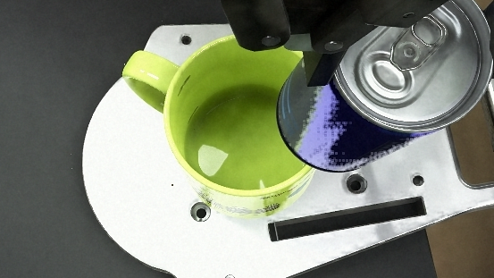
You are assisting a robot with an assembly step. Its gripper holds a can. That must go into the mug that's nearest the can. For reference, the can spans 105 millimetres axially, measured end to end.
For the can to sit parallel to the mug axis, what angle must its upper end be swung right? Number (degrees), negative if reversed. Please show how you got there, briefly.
Leading end at (335, 113)
50 mm back along its center line: (365, 88)
If it were straight, that would be at (347, 80)
The difference has a component of 17.7 px right
At about 2.72 px/mm, that's 17.7 / 2.72 = 6.5 mm
Its upper end leans asin(6.5 / 50) = 7° that way, so its leading end points left
So: -7
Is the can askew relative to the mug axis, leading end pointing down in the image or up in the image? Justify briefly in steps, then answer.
Leading end at (335, 113)
50 mm back along its center line: (365, 88)
If it were straight, that would be at (347, 80)
The difference has a component of 8.4 px down in the image
At about 2.56 px/mm, that's 8.4 / 2.56 = 3.3 mm
Its upper end leans asin(3.3 / 50) = 4° that way, so its leading end points up in the image
So: Up
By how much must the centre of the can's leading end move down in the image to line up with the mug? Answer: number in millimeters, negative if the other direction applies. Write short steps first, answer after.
Leading end at (335, 113), mug at (247, 112)
Gap along the axis ≈ 52.5 mm
Pushed straight in, it lands at (325, 140)
Its miss has a component of 30.2 px down in the image
Scale that way ≈ 1.93 px/mm
Offset = 30.2 / 1.93 = 15.6 mm
So: -15.6
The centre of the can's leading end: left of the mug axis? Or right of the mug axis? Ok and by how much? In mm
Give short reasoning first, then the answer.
Leading end at (335, 113), mug at (247, 112)
Gap along the axis ≈ 52.5 mm
Pushed straight in, it lands at (325, 140)
Its miss has a component of 77.0 px right
Scale that way ≈ 2.01 px/mm
Offset = 77.0 / 2.01 = 38.3 mm
So: 38.3 mm right
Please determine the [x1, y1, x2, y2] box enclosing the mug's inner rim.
[169, 37, 327, 189]
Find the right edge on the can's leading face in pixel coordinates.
(394, 113)
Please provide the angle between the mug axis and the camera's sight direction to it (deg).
15
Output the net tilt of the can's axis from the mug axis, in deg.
8
